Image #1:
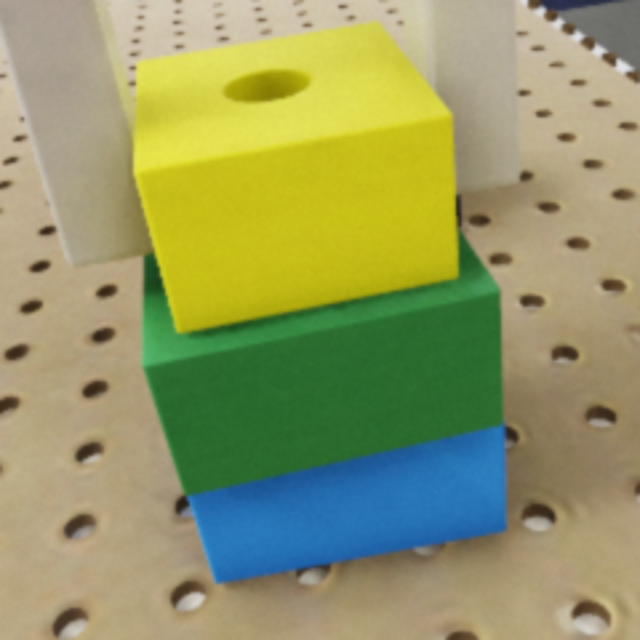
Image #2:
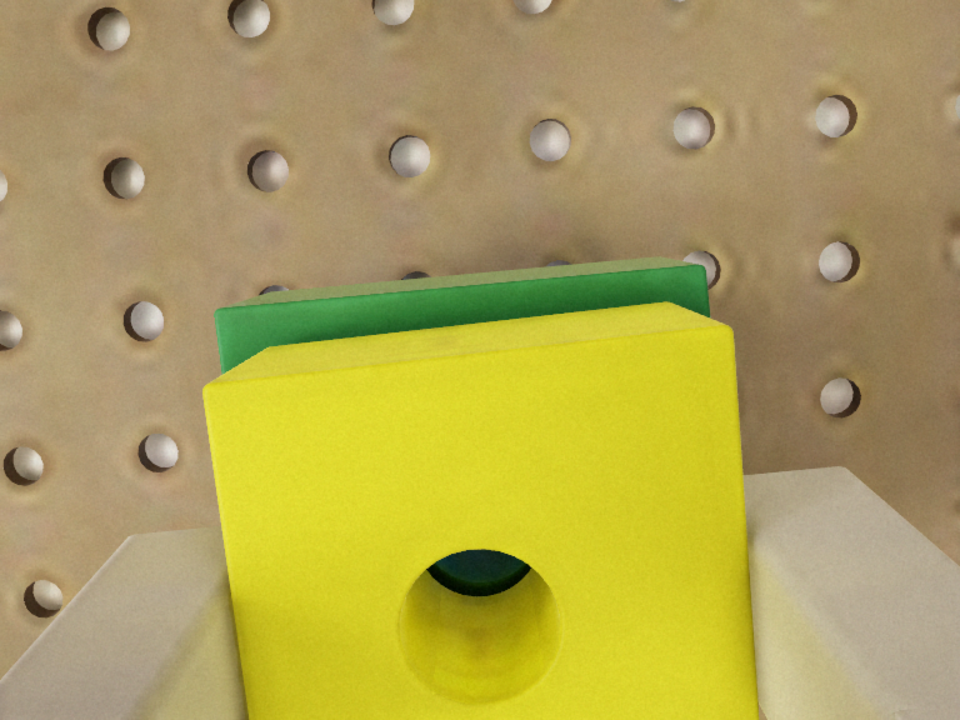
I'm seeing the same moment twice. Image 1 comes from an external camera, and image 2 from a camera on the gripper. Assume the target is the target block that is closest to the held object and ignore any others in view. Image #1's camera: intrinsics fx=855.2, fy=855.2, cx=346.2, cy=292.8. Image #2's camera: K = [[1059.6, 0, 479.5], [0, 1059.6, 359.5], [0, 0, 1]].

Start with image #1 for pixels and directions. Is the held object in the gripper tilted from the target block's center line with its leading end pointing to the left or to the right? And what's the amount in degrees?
Left, 1°
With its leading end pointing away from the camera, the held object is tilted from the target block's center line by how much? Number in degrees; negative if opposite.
0
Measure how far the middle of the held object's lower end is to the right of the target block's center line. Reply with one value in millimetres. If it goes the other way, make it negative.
0
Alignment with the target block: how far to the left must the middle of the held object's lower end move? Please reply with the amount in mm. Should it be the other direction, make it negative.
0
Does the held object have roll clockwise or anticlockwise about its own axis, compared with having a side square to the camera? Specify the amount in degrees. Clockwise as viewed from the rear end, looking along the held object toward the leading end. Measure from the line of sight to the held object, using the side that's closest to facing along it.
Anticlockwise, 4°
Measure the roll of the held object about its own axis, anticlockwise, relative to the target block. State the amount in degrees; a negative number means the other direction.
+1
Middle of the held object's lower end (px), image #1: (299, 232)
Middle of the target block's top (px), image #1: (298, 237)
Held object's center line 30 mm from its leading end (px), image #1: (276, 83)
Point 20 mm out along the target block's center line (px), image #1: (281, 142)
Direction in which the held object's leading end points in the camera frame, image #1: [0.10, 0.82, 0.56]
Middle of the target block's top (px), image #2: (487, 532)
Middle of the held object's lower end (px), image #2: (491, 535)
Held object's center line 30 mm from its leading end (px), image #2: (496, 627)
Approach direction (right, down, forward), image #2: [0.00, -0.13, 0.99]
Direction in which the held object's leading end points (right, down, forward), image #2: [-0.01, -0.13, 0.99]
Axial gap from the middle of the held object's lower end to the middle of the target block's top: 1 mm
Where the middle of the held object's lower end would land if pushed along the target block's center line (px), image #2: (491, 532)
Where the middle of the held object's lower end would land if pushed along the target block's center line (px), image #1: (300, 236)
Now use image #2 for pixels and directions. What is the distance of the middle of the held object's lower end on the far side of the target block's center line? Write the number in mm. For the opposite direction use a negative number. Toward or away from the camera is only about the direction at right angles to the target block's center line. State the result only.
0
